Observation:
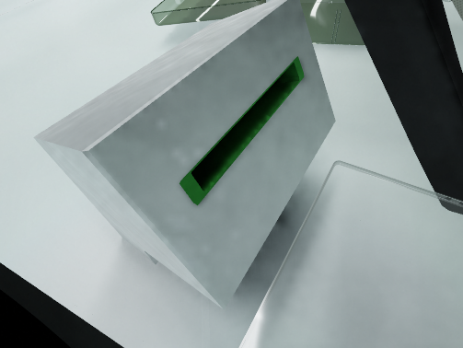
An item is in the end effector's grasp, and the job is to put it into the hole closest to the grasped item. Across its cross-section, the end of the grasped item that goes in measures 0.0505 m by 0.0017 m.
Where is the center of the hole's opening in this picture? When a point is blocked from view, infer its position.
(257,116)
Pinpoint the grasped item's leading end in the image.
(292,244)
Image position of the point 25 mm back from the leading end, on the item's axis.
(436,323)
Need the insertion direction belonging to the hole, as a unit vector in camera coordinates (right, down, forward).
[-0.71, -0.03, 0.70]
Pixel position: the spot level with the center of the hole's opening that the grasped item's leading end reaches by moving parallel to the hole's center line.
(220,216)
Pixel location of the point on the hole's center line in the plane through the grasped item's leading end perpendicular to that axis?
(327,116)
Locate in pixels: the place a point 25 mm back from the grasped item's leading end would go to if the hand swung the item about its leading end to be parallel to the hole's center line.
(444,303)
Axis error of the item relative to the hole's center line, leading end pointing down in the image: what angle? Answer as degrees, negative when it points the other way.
-12
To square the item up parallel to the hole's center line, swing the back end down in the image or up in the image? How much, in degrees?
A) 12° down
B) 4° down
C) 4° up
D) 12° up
D
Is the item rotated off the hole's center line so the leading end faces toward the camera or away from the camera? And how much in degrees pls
Toward, 14°
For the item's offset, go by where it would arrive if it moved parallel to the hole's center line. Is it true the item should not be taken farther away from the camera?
No
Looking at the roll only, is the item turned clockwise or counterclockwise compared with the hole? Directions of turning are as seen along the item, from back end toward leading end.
Counterclockwise
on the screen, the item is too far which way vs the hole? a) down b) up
a
